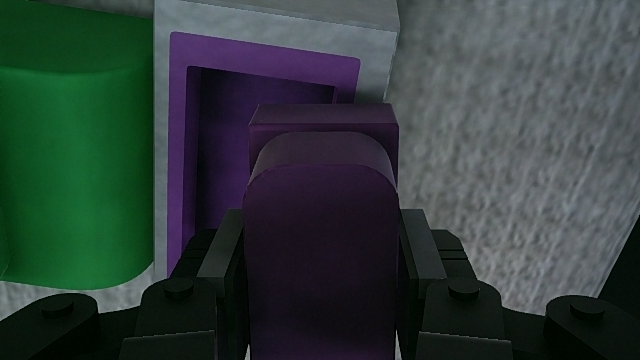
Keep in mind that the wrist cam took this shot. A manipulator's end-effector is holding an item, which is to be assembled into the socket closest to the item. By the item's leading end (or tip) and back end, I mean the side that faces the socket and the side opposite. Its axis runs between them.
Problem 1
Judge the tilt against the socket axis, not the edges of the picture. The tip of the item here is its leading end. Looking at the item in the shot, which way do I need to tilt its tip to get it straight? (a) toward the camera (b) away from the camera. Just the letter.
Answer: a
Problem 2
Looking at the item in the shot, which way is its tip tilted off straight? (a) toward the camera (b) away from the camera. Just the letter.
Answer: b
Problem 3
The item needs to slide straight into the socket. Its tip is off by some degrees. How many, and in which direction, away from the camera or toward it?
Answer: 14 degrees, away from the camera.
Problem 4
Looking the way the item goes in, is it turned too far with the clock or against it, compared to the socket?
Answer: Against it
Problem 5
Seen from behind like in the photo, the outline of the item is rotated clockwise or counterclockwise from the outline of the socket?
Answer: counterclockwise
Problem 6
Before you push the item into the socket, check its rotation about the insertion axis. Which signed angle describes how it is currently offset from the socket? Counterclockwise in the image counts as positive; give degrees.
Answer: +9°
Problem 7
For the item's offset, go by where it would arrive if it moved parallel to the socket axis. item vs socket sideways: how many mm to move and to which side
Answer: 19 mm, left
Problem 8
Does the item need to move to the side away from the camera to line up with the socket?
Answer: No
